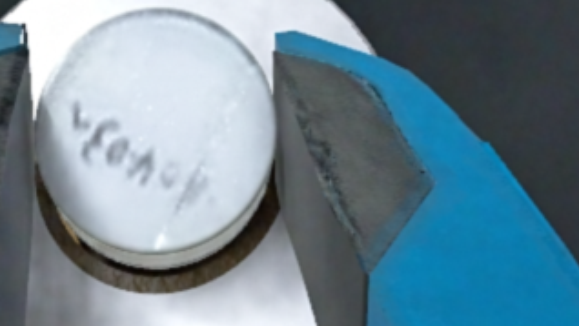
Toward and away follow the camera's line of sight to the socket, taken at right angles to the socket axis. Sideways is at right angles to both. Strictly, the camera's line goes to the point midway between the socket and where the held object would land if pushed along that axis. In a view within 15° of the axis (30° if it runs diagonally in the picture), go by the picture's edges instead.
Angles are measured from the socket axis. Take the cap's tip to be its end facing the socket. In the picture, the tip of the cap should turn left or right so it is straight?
right

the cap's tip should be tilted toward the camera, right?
yes

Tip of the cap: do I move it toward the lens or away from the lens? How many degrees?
Toward the lens, 12°
